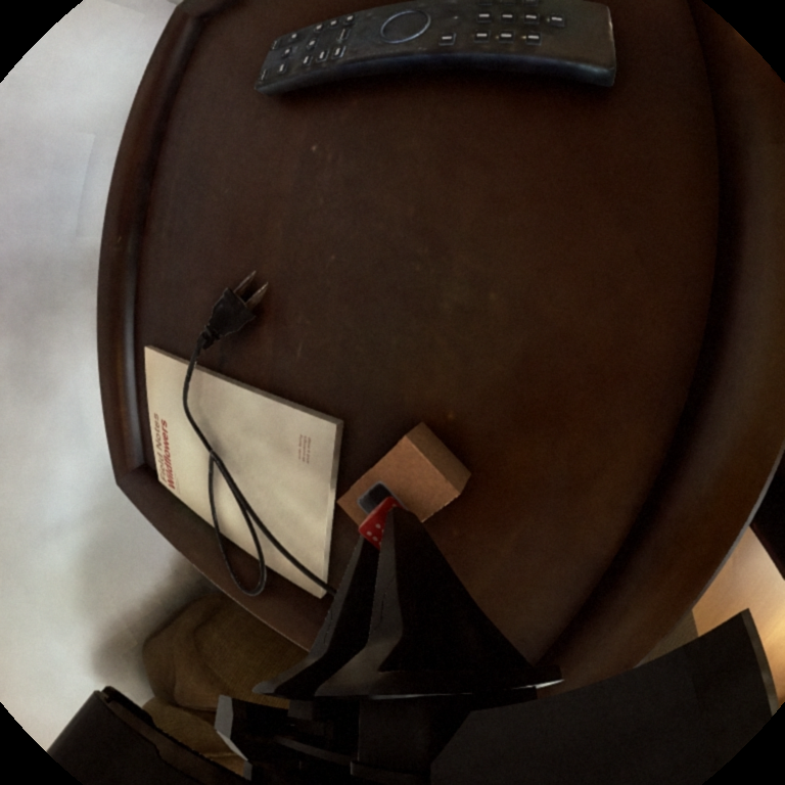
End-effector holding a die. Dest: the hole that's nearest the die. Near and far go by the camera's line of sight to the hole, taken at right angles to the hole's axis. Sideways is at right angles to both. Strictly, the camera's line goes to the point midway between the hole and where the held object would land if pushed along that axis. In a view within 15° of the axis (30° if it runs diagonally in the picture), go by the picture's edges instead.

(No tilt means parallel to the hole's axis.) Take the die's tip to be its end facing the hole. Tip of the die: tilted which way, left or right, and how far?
5° to the left
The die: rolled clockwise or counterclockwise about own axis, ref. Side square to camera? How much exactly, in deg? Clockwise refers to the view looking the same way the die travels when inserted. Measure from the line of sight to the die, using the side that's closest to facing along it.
12° clockwise
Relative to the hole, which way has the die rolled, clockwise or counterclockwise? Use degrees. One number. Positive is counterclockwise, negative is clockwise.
2
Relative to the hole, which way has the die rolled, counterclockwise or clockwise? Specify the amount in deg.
2° counterclockwise
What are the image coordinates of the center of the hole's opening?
(382, 506)
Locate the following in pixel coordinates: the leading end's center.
(393, 514)
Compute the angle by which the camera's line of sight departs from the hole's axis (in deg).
41
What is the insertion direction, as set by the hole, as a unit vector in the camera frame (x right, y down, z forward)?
[0.42, -0.20, 0.88]
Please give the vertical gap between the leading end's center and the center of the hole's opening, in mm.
1.7
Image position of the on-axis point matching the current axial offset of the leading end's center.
(380, 508)
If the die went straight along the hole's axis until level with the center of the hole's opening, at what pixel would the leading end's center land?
(395, 512)
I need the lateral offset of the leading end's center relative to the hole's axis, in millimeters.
6.0
